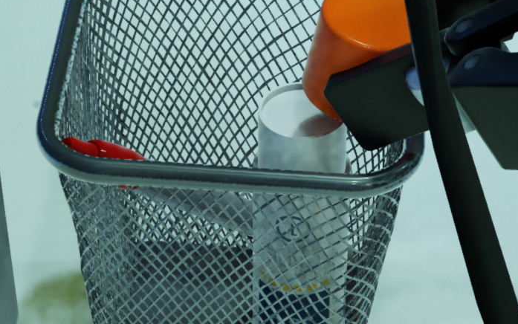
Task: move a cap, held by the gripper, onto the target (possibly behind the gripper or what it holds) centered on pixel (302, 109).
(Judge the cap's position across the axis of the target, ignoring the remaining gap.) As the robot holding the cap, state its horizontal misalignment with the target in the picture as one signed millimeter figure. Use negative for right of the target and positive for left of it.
-13 mm
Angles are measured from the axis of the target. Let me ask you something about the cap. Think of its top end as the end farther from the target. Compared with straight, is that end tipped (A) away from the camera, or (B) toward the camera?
B
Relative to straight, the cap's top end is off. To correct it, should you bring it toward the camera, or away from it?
away
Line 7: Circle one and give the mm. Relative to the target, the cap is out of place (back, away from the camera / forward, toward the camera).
Forward, toward the camera, 7 mm
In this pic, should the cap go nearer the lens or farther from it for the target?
Farther
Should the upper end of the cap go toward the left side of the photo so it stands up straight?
Yes
